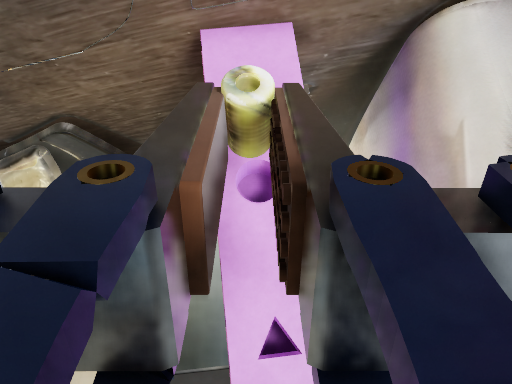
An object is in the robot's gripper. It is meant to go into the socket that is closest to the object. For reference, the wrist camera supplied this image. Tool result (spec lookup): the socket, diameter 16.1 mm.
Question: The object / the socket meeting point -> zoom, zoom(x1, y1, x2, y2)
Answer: zoom(140, 20, 360, 240)
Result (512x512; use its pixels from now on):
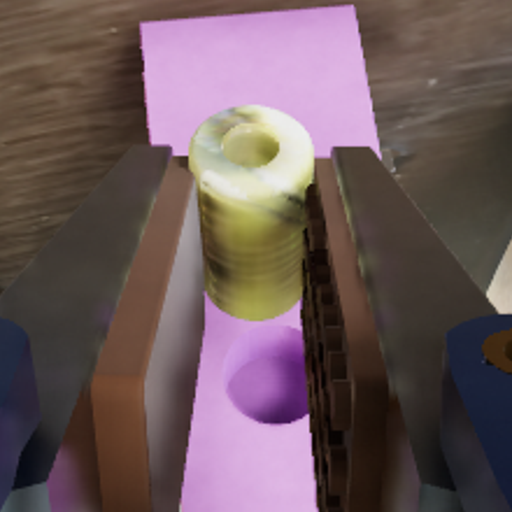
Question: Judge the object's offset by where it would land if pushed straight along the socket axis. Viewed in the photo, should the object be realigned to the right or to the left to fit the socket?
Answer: Right
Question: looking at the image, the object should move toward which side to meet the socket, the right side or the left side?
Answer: the right side
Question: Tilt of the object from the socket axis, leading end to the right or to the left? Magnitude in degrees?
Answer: 1° right
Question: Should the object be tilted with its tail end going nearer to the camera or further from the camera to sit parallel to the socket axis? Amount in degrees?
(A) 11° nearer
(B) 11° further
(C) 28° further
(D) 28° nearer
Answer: A
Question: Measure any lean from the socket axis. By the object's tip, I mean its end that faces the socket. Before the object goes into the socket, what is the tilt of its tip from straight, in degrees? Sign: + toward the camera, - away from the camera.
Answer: +11°
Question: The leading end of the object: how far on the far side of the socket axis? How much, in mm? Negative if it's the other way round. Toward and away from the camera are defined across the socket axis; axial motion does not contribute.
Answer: 1
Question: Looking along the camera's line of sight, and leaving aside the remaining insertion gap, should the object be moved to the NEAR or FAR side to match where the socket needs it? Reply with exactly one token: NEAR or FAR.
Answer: NEAR
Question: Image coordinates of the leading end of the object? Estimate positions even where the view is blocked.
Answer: (255, 281)
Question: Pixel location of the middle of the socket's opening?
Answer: (274, 373)
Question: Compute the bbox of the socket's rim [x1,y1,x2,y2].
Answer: [222, 325, 327, 424]
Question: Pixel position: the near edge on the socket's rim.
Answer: (273, 425)
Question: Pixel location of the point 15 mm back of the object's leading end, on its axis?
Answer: (253, 198)
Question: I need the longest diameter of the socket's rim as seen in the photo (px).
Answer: 106
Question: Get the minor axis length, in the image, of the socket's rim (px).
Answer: 99
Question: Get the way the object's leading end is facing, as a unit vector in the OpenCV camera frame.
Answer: [0.00, 0.49, 0.87]
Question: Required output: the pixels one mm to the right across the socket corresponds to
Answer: 6.6
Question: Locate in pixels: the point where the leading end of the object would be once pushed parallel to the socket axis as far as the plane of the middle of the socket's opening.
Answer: (255, 363)
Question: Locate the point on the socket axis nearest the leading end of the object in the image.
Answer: (279, 293)
